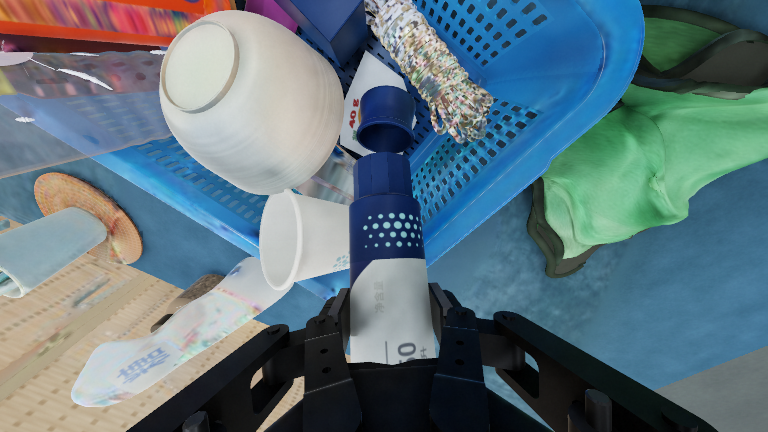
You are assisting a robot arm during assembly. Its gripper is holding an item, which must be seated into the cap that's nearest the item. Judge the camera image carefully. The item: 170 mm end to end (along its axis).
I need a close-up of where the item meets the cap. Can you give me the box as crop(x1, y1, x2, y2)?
crop(190, 2, 620, 432)
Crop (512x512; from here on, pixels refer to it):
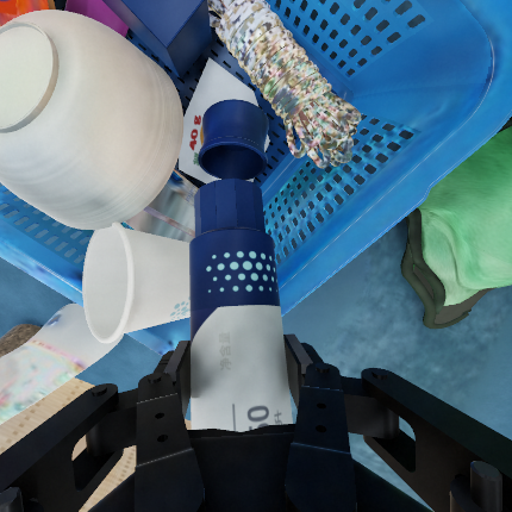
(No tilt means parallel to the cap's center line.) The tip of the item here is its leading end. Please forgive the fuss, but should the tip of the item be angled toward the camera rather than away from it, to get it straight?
Yes
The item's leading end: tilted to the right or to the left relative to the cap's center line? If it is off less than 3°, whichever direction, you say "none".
Left
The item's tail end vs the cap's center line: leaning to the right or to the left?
Right
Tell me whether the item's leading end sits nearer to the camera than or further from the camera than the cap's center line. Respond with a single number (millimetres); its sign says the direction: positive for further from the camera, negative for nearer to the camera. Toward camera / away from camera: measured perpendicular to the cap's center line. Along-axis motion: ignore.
-13.7
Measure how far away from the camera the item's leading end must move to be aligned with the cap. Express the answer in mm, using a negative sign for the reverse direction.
13.7
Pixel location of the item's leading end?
(228, 196)
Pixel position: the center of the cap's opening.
(232, 164)
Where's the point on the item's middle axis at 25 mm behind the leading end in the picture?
(230, 234)
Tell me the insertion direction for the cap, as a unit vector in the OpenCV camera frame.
[0.07, -0.97, 0.23]
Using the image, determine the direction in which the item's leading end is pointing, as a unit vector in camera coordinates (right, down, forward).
[-0.06, -0.96, 0.29]
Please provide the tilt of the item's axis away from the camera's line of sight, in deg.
61
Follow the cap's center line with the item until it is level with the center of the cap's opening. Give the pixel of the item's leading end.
(231, 152)
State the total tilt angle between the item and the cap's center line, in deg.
8
